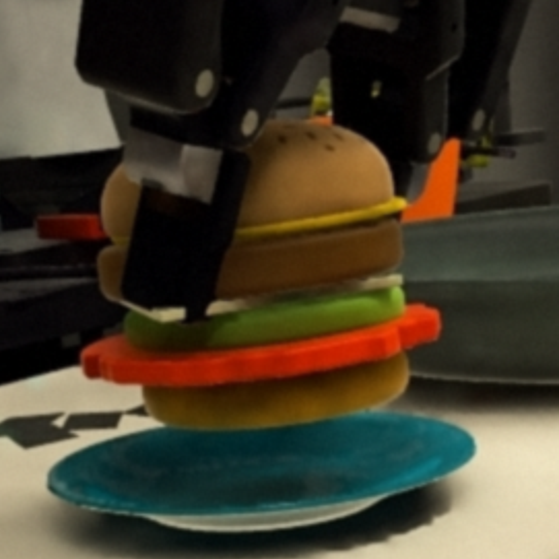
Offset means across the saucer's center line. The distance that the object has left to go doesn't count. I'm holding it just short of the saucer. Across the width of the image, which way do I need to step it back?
To the left.

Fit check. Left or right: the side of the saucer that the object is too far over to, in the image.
Right

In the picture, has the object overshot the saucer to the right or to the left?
It has overshot to the right.
